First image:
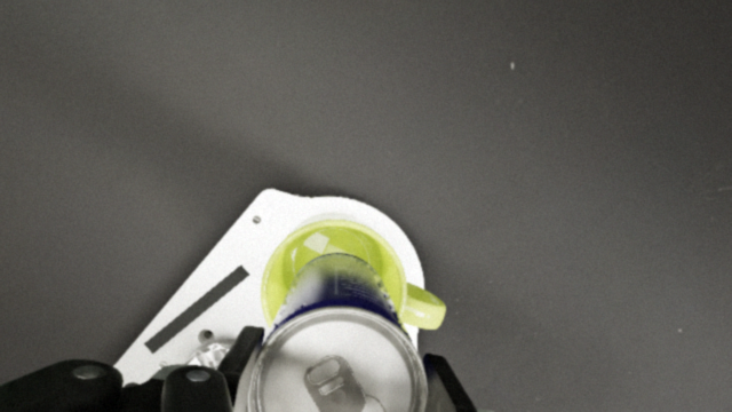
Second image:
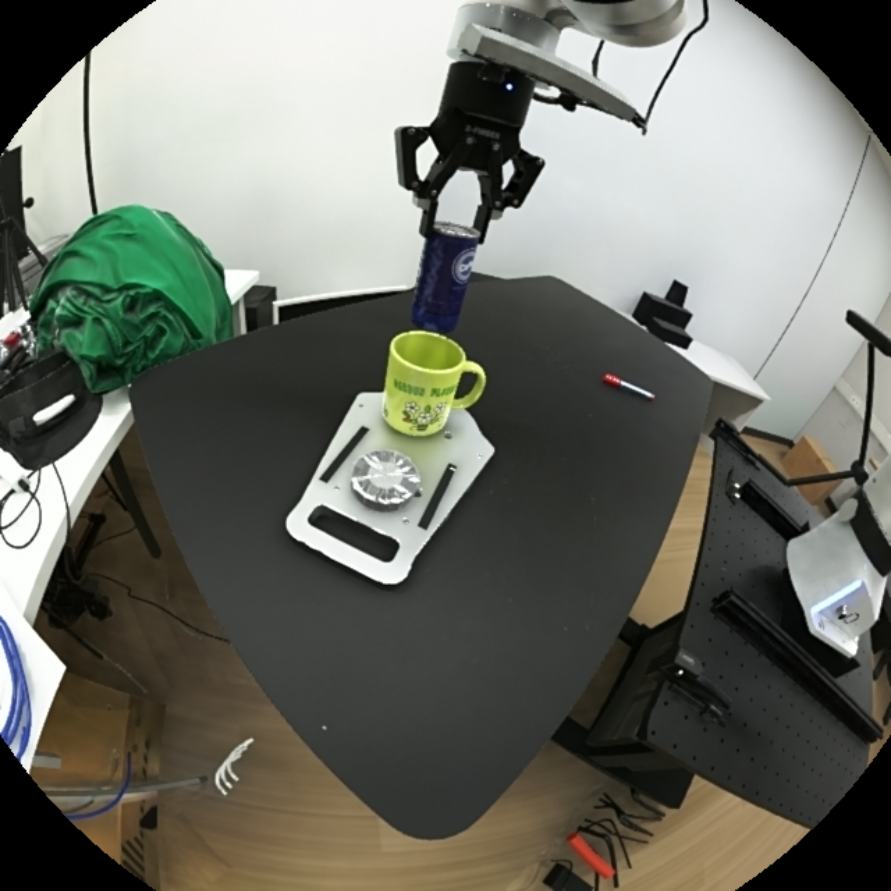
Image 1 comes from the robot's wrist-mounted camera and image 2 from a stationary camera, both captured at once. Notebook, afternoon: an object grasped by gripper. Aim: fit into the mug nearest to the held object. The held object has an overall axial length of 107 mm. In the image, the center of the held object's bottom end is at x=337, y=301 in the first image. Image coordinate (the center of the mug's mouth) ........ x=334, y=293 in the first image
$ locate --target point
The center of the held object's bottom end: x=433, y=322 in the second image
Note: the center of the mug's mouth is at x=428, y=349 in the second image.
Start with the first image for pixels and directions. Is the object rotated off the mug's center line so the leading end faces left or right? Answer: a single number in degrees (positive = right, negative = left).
1
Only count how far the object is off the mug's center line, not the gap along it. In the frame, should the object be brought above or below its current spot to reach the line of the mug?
Below
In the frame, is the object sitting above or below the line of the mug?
Above
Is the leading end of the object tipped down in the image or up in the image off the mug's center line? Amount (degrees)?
0°
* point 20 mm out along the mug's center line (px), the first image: x=335, y=302
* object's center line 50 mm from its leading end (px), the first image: x=337, y=333
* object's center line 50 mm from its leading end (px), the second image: x=442, y=279
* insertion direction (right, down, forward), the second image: [-0.22, 0.69, 0.69]
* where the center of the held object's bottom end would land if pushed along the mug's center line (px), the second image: x=427, y=348
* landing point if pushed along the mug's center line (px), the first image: x=336, y=286
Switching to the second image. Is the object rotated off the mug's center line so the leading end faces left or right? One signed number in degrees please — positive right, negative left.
1
